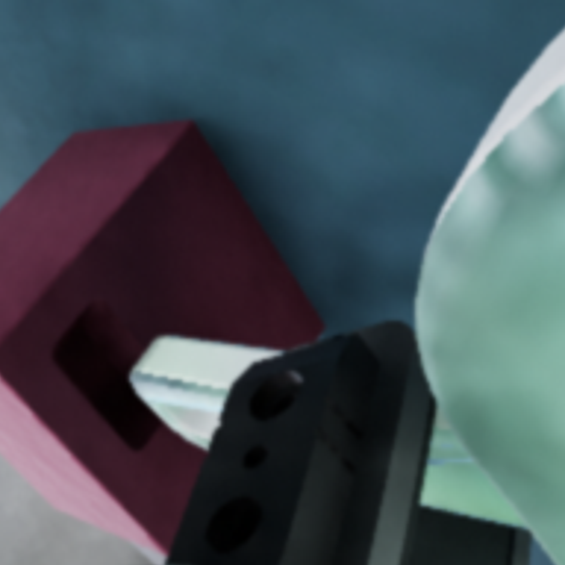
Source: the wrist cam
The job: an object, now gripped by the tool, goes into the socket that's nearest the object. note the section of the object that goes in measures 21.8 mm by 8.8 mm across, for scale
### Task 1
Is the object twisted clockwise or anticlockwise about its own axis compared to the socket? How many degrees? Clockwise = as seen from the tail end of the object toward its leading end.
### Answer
3.3° anticlockwise
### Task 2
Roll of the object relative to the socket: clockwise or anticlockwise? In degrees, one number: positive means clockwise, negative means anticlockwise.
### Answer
-3.3
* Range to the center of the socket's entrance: 16.1 cm
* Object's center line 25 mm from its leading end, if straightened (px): (273, 414)
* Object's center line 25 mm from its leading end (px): (260, 411)
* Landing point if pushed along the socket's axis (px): (146, 386)
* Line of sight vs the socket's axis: 38.2°
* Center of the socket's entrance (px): (118, 377)
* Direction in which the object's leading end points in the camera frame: [-0.59, 0.03, 0.81]
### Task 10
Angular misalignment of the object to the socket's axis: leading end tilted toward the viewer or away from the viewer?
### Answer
Away
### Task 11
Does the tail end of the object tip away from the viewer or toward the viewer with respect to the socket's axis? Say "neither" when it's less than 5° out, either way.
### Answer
Toward
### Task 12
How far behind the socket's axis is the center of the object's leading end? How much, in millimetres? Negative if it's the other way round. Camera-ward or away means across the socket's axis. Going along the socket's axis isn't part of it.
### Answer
+6
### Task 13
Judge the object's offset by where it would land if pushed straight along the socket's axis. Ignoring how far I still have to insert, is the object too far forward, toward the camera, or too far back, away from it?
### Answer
It's too far back.
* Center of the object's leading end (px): (165, 390)
